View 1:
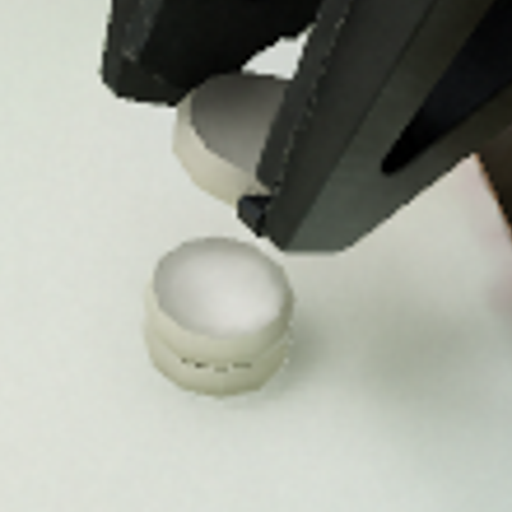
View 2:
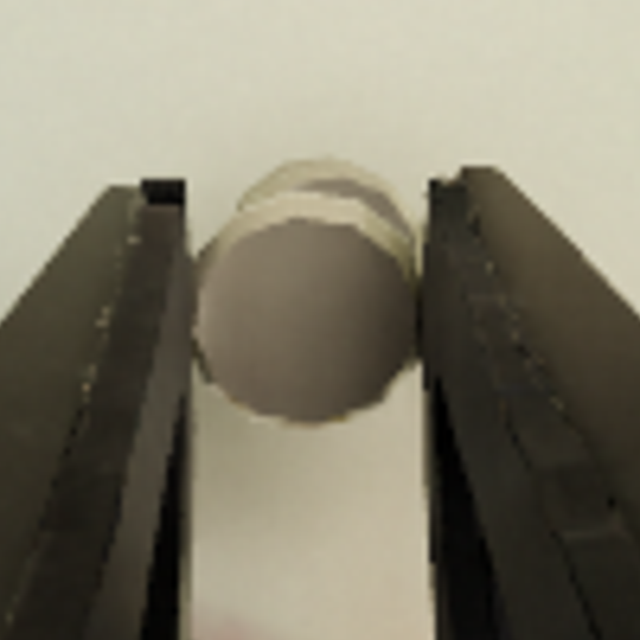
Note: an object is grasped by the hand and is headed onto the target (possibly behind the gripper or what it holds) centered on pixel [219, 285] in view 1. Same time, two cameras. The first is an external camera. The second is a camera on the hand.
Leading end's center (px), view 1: (255, 158)
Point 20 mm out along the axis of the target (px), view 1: (226, 145)
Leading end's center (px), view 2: (305, 304)
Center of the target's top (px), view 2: (331, 262)
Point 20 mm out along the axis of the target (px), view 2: (361, 297)
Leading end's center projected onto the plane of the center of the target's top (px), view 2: (283, 265)
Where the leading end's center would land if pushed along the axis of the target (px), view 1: (245, 308)

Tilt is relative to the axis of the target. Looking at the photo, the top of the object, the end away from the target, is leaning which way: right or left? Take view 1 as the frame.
right

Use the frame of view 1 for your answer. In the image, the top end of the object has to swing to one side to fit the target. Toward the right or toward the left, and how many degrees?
Toward the left, 7°

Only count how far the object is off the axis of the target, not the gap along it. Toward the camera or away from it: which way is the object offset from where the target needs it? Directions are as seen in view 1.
Toward

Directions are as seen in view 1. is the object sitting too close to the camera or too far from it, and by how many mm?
too close to the camera, 2.8 mm

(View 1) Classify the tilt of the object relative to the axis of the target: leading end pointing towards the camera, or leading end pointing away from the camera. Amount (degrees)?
Towards, 2°
